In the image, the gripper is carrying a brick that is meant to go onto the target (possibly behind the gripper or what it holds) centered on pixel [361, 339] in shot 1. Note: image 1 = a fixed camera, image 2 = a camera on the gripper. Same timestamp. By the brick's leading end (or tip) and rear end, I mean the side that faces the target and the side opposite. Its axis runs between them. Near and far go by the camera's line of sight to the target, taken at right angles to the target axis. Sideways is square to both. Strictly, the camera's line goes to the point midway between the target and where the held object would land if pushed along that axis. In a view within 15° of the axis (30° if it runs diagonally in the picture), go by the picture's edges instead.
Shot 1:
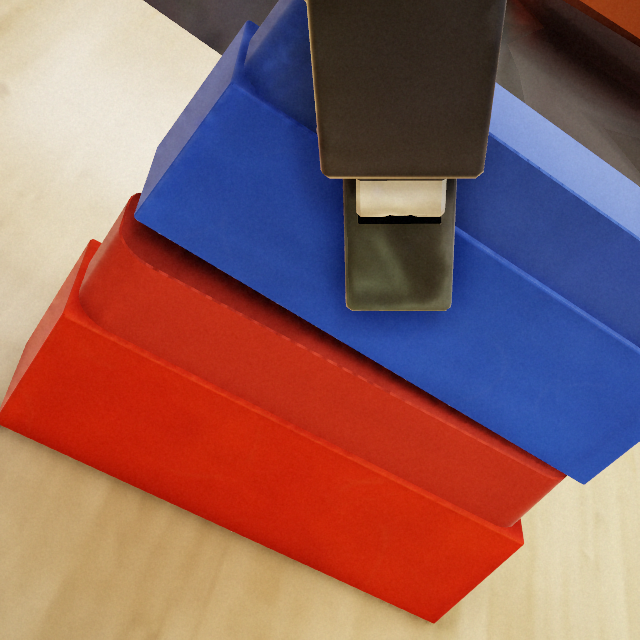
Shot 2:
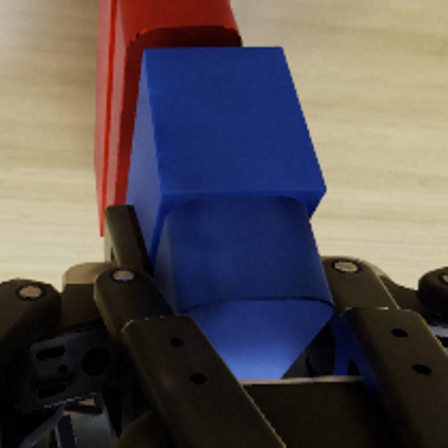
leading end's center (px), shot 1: (377, 321)
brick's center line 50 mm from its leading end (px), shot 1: (521, 172)
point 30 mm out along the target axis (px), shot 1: (438, 249)
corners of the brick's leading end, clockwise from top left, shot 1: (157, 145), (568, 401), (585, 486), (132, 218)
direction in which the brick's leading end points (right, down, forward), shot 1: [-0.58, 0.63, 0.52]
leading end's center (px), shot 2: (177, 198)
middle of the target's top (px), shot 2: (161, 184)
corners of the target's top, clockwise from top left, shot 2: (125, 26), (251, 22), (183, 279), (107, 282)
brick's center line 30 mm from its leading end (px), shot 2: (191, 292)
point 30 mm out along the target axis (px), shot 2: (176, 274)
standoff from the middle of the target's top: 3.7 mm
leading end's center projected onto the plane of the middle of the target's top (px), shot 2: (175, 188)
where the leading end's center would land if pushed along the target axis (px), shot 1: (368, 331)

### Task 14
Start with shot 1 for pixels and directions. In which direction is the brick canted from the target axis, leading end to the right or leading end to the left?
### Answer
left

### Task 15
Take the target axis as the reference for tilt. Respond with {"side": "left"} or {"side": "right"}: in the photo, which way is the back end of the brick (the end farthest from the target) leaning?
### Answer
{"side": "right"}

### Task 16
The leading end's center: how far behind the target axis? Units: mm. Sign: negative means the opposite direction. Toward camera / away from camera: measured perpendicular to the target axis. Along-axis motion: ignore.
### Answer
5.0

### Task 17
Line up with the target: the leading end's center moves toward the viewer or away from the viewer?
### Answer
toward

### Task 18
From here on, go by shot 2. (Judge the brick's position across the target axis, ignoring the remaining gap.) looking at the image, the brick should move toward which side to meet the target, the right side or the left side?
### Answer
the left side

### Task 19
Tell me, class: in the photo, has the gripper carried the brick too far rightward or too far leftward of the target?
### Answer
It has carried it too far rightward.
